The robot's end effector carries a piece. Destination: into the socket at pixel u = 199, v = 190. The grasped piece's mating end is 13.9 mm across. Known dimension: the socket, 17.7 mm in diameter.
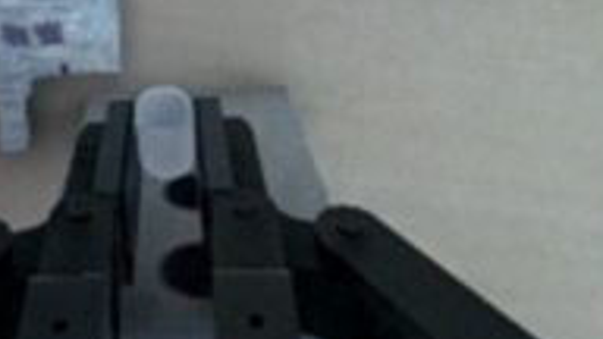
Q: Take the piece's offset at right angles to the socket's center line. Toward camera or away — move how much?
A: 9 mm away from the camera.

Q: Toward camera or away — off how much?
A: 9 mm toward the camera.

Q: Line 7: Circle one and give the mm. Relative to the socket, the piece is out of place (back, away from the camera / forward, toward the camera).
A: Forward, toward the camera, 9 mm

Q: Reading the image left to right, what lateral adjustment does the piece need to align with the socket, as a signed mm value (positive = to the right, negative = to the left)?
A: +8 mm

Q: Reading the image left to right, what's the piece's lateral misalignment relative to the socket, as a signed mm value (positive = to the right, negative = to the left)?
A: -8 mm

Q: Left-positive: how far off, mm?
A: 8 mm

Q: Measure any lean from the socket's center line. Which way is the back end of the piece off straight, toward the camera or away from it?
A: Toward the camera, by 23.6°.
